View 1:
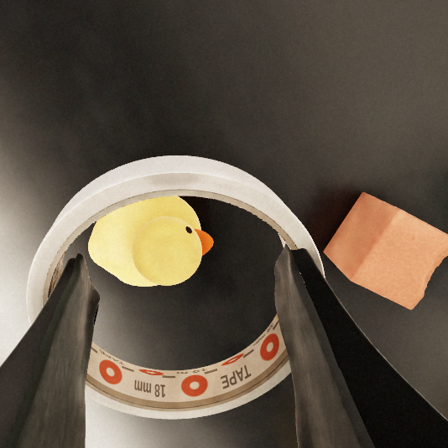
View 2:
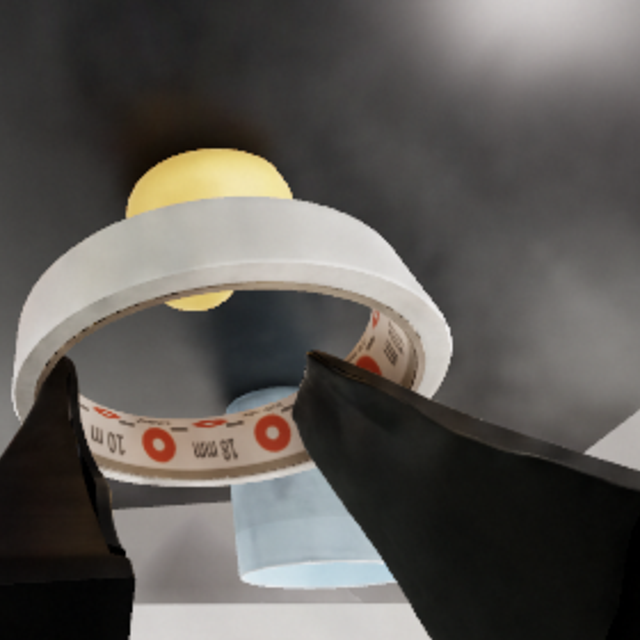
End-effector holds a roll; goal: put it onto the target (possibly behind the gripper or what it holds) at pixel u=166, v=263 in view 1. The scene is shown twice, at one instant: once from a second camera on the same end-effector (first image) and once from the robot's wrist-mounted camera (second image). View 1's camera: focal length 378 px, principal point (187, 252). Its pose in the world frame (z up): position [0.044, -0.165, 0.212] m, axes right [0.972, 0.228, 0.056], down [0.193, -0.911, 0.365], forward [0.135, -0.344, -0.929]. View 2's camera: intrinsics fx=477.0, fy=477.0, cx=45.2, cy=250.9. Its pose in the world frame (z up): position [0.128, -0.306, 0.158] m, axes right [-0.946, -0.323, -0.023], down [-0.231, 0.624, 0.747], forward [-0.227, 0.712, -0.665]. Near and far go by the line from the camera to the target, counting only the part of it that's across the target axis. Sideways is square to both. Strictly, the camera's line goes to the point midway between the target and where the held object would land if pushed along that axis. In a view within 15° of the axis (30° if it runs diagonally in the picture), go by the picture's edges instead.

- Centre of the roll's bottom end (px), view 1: (177, 285)
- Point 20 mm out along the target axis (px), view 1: (166, 287)
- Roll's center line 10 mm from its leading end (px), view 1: (179, 302)
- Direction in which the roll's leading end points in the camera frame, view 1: [-0.08, -0.45, 0.89]
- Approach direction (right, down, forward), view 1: [-0.06, -0.36, 0.93]
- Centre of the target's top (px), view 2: (198, 300)
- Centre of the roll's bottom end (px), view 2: (198, 340)
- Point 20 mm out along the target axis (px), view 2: (214, 367)
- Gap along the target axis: 14.2 mm
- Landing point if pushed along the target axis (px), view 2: (188, 294)
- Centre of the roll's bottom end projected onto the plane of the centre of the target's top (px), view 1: (176, 269)

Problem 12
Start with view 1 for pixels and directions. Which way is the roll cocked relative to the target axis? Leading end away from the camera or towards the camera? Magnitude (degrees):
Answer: 6 deg towards

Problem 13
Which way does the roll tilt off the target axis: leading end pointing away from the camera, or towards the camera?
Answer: Towards

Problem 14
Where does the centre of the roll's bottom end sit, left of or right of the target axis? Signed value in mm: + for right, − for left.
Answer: 3.6

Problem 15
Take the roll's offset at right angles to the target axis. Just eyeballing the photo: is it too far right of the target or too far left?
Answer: It's too far right.

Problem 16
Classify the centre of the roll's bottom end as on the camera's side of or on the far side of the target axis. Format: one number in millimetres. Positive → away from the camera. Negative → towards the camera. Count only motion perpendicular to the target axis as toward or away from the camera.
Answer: 2.4

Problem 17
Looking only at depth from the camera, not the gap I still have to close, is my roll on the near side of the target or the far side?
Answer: It's on the far side.

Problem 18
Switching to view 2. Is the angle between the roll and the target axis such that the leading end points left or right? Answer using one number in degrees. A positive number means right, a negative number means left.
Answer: -1

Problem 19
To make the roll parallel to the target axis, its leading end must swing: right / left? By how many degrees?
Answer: 1 deg right
